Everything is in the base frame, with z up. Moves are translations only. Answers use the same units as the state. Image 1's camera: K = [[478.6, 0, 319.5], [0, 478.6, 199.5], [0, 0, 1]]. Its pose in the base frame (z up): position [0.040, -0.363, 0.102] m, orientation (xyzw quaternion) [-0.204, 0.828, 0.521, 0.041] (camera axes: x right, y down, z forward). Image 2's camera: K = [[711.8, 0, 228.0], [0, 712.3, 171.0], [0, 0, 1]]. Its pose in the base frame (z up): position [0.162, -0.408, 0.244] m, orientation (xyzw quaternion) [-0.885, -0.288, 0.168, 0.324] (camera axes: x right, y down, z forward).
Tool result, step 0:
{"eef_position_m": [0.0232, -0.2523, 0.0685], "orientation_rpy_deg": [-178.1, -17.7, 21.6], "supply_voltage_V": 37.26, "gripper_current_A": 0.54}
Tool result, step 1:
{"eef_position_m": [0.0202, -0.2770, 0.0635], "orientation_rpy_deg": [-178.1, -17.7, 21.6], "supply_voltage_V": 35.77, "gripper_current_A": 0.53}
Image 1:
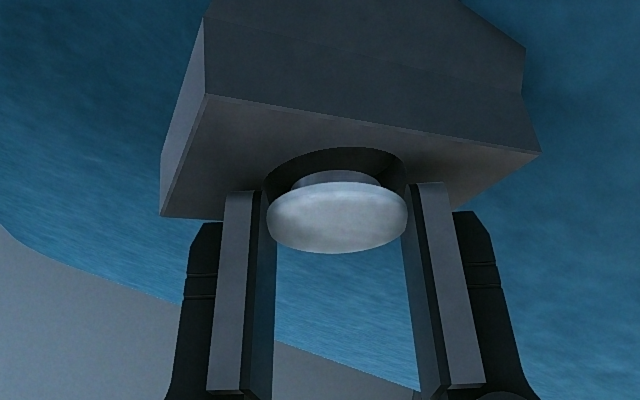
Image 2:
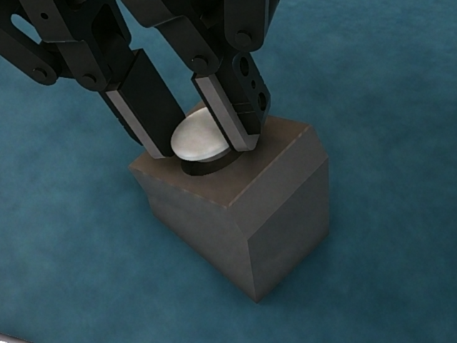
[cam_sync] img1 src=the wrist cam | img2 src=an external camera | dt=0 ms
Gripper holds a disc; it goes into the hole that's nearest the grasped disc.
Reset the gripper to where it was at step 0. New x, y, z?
[0.0232, -0.2523, 0.0685]

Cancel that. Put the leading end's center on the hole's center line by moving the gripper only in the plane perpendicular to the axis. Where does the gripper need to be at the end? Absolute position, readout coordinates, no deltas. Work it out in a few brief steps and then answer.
Now at [0.0202, -0.2770, 0.0635]
Move by [0.0001, 0.0000, 0.0000]
x: 0.0202 + 0.0001 = 0.0203
y: -0.2770 + 0.0000 = -0.2770
z: 0.0635 + 0.0000 = 0.0635
Answer: [0.0203, -0.2770, 0.0635]
